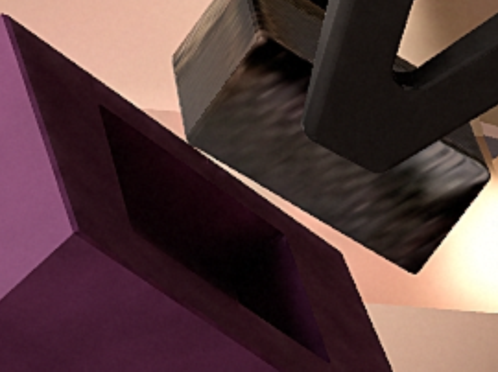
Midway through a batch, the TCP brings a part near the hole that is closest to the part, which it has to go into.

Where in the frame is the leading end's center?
[288, 167]

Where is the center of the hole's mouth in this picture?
[213, 233]

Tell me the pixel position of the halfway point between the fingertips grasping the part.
[306, 101]

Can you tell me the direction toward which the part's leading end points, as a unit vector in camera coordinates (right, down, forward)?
[-0.57, 0.78, 0.27]

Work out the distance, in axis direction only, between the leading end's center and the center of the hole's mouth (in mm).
16.1 mm

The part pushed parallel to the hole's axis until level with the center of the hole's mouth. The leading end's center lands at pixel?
[212, 235]

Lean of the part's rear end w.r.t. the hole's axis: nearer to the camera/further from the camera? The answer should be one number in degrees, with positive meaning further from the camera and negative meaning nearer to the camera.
-1

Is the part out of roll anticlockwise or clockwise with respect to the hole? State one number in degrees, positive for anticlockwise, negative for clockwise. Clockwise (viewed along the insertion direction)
-11

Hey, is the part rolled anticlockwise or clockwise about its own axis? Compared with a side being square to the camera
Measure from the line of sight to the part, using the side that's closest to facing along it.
Anticlockwise

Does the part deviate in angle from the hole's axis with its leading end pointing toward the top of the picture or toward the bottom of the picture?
Down

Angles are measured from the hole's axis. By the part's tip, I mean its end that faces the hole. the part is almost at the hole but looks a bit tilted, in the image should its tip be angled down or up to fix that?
its tip should be angled up.

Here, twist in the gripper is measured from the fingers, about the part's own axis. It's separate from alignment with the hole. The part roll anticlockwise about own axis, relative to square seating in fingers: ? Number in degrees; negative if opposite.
0

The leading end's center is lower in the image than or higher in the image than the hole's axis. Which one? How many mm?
Lower, 0.3 mm
